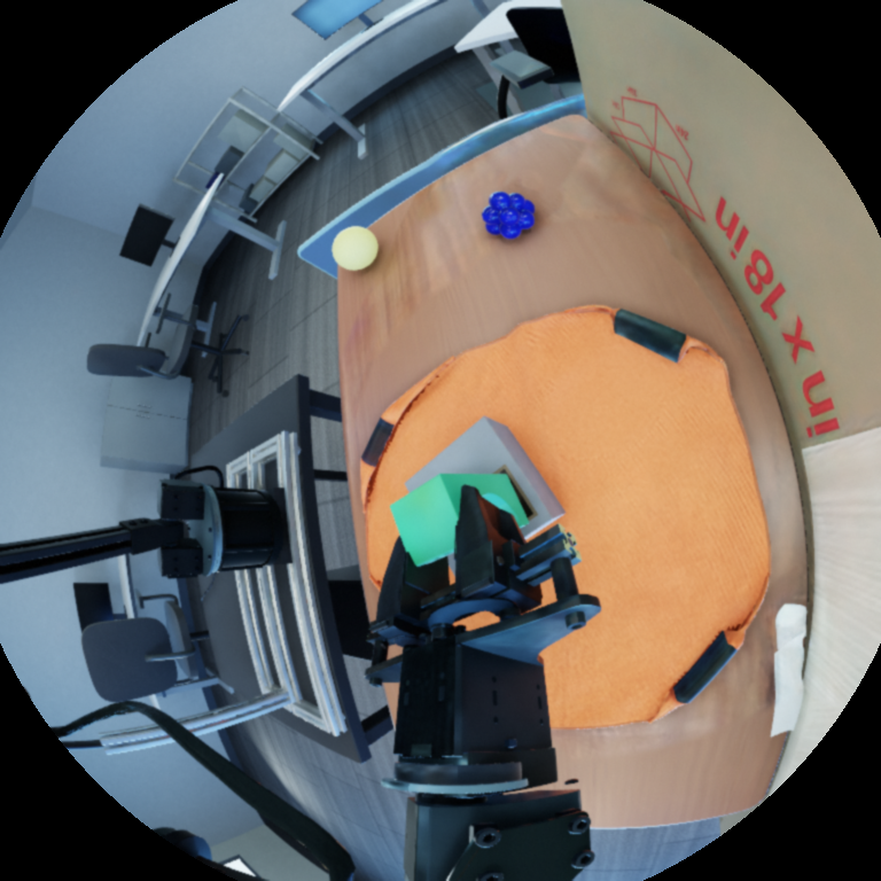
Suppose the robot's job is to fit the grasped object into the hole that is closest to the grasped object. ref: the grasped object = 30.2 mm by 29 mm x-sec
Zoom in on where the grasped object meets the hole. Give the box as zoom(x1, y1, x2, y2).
zoom(400, 430, 580, 610)
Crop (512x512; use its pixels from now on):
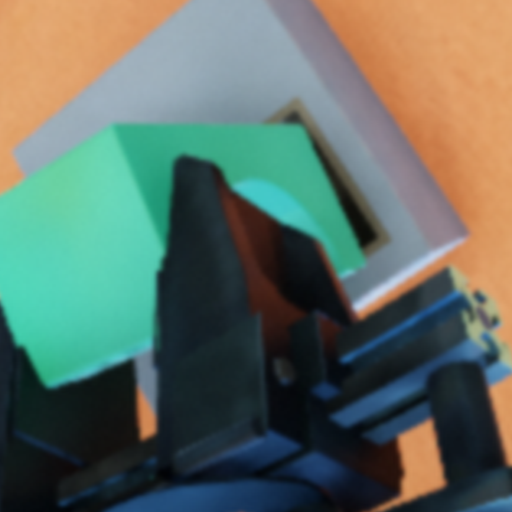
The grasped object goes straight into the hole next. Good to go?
No. Tilt the grasped object's tail end 5 degrees toward the camera, pivoting on its leading end. Turn it 8 degrees counterclockwise, as seen from its tail end. Move the grasped object 1.9 mm up in the image. Then push it straight in.
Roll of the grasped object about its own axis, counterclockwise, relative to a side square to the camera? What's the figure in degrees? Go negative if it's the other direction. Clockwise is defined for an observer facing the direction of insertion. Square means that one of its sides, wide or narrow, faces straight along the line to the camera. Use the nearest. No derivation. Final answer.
15
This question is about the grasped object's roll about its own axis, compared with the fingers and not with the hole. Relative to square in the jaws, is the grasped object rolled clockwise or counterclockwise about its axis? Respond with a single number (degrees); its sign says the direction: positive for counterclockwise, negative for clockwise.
-6
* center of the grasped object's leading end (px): (270, 228)
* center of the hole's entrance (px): (274, 217)
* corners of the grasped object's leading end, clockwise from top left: (181, 194), (303, 123), (368, 264), (238, 326)
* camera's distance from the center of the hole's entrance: 18.6 cm
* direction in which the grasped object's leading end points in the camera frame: [0.59, 0.09, 0.80]
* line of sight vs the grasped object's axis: 28 degrees
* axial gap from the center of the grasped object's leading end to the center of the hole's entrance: 3.9 mm
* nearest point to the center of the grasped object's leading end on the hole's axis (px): (266, 218)
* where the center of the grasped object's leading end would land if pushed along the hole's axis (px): (278, 227)
